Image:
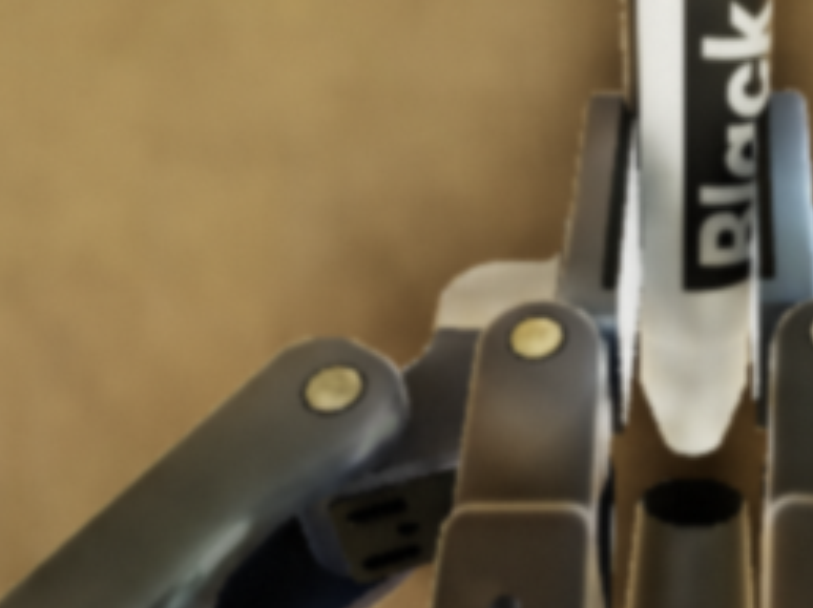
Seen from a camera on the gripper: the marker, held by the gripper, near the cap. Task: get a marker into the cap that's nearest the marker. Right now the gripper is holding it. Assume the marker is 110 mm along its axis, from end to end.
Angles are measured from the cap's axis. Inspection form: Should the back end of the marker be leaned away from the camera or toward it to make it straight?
The back end should be leaned 14° away from the camera.

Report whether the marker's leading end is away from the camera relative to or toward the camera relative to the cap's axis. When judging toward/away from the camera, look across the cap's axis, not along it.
toward

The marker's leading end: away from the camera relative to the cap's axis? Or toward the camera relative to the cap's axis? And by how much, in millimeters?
2.1 mm toward

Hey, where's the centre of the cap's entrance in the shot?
[692, 502]

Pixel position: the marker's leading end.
[693, 435]

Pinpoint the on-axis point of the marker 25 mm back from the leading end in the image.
[694, 280]

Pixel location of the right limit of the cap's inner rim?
[744, 503]

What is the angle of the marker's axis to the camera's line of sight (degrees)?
52

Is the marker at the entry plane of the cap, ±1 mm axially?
no

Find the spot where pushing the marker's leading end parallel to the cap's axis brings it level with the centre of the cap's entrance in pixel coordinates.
[691, 509]
